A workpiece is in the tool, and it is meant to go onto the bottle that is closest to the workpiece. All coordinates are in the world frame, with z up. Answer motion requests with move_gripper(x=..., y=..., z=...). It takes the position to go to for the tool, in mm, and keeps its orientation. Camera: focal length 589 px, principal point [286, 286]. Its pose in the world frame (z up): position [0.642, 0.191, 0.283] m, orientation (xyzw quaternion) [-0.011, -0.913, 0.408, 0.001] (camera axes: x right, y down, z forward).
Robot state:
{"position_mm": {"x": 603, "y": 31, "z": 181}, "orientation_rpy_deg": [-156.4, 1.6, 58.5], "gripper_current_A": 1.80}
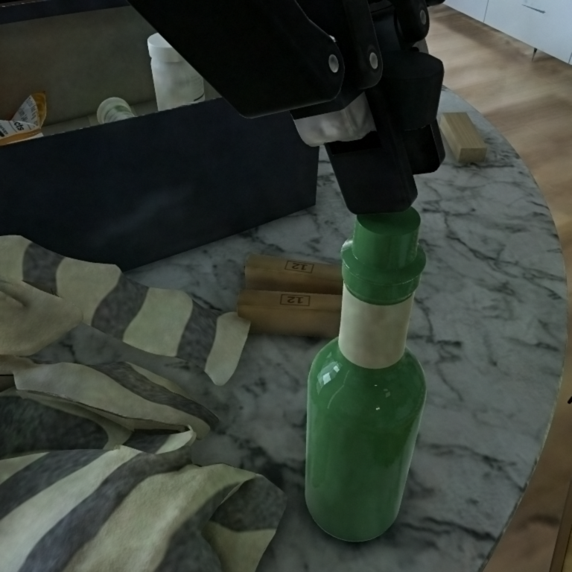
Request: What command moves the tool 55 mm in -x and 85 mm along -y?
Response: move_gripper(x=548, y=-54, z=181)
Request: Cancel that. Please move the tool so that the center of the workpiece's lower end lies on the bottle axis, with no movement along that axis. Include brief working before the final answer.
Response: Now at {"x": 603, "y": 31, "z": 181}
Move by {"x": 1, "y": 11, "z": 0}
x: 603 + 1 = 604
y: 31 + 11 = 42
z: 181 + 0 = 181
Final answer: move_gripper(x=604, y=42, z=181)
